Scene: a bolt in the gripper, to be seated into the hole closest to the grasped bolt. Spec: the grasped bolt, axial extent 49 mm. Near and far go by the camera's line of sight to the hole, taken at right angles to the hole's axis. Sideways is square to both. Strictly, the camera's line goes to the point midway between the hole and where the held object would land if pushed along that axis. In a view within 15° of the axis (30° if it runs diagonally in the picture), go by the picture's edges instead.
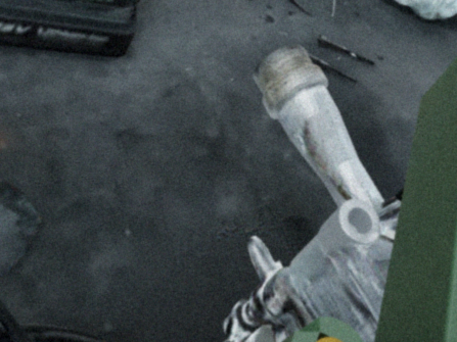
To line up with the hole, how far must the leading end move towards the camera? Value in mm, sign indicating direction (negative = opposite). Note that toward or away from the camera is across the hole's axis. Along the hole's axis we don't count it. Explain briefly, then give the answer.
Leading end at [404, 200], hole at [360, 220]
Gap along the axis ≈ 12.3 mm
Pushed straight in, it lands at [379, 226]
Its miss has a component of 10.2 px farther from the camera
Scale that way ≈ 3.19 px/mm
Offset = 10.2 / 3.19 = 3.2 mm
So: 3.2
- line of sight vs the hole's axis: 41 deg
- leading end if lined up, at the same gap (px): [384, 194]
